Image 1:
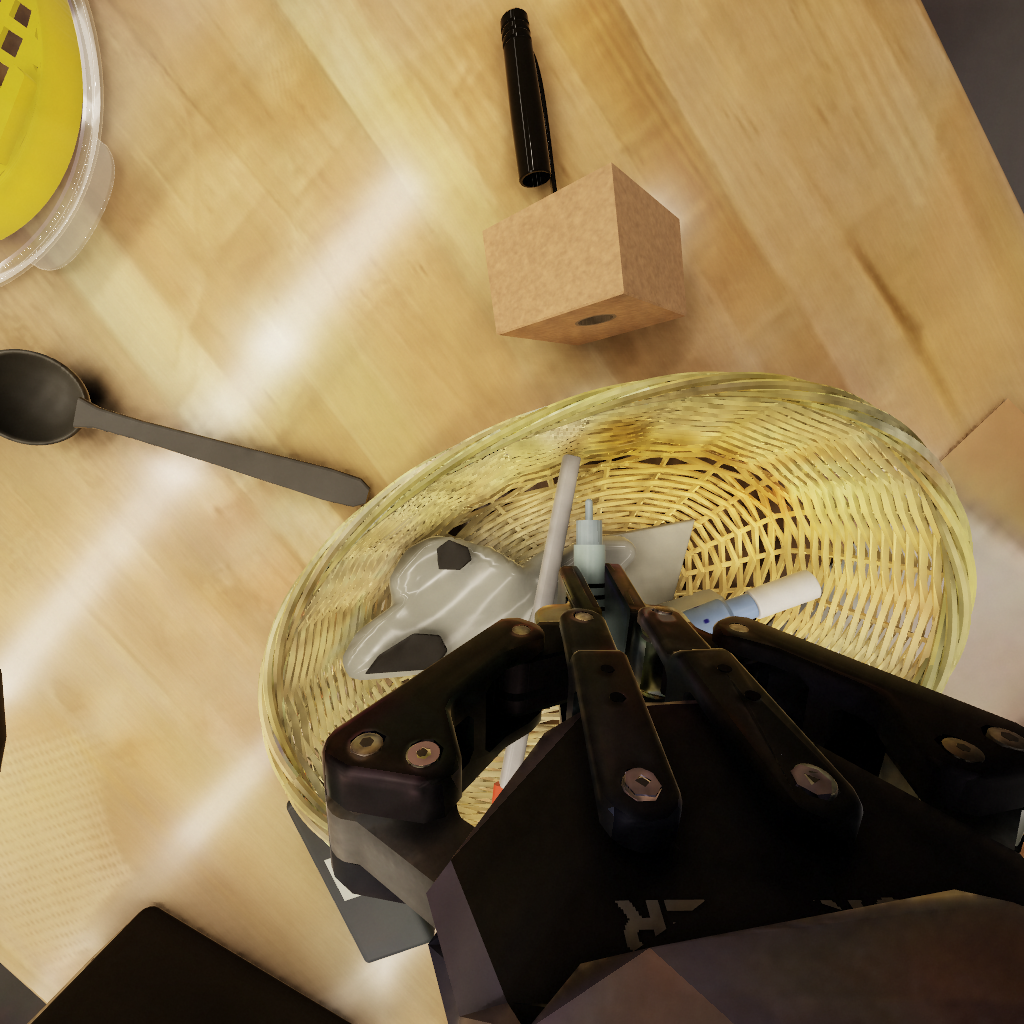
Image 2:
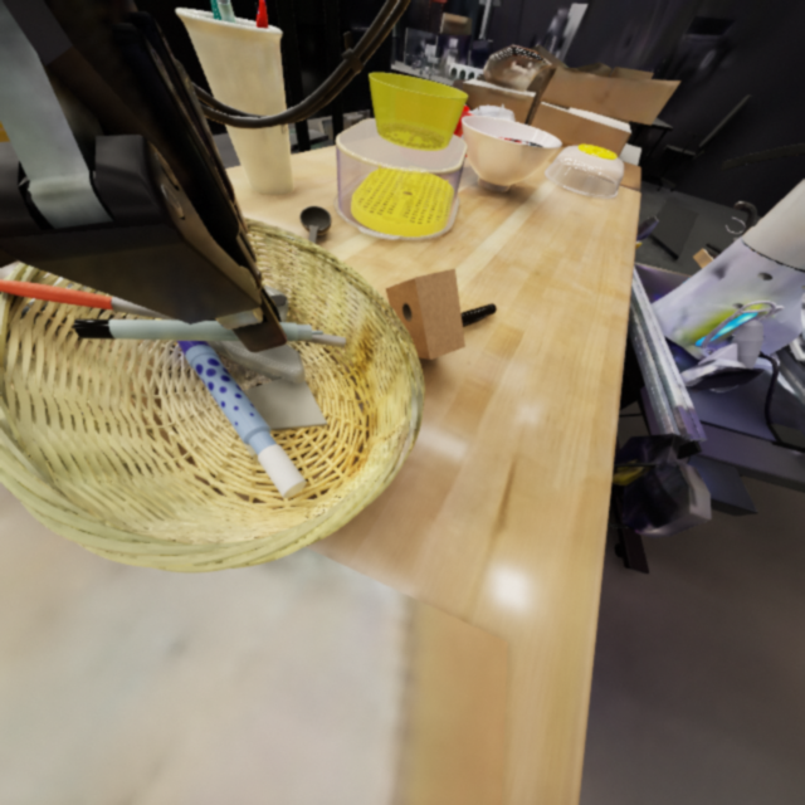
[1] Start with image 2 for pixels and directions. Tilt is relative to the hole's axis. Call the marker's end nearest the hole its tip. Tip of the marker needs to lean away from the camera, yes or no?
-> No

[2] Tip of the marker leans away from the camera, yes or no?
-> Yes

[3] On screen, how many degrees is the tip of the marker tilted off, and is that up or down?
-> 16°, down

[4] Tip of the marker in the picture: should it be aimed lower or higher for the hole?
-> higher

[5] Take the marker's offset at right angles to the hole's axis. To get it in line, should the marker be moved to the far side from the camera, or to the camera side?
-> To the camera side, 10 mm.

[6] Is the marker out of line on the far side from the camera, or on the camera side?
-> On the far side from the camera, 10 mm.

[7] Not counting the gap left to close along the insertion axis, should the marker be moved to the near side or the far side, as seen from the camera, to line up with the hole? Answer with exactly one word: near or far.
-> near

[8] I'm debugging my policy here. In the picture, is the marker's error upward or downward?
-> Upward

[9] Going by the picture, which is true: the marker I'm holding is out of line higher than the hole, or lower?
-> higher
